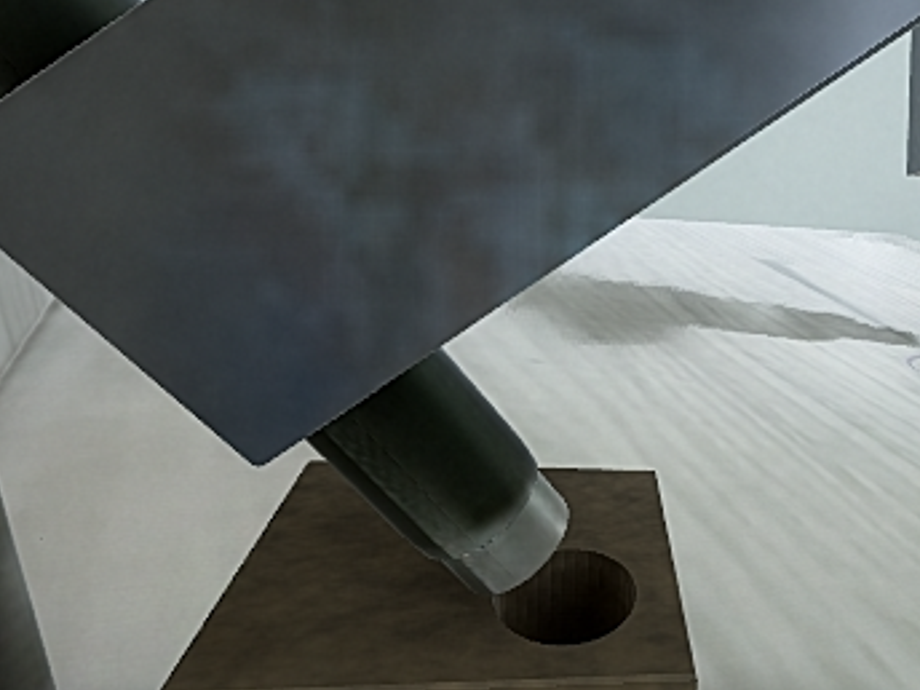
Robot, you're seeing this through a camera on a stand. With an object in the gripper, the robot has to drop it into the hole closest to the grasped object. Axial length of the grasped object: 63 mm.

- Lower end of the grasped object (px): [519, 544]
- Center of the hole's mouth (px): [566, 593]
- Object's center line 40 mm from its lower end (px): [173, 169]
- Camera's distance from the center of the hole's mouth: 9.2 cm
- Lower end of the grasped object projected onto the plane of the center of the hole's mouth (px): [519, 581]
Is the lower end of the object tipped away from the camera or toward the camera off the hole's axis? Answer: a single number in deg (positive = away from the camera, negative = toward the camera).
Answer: +3
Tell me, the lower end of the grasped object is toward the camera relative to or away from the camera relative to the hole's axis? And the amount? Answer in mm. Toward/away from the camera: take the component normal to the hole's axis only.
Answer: Away, 2.5 mm
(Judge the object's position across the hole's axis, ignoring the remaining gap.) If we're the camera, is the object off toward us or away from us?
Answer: away from us
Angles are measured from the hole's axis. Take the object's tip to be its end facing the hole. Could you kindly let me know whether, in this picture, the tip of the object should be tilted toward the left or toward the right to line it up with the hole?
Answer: The tip should be tilted toward the left.
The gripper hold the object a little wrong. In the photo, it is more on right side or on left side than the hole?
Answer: Left side
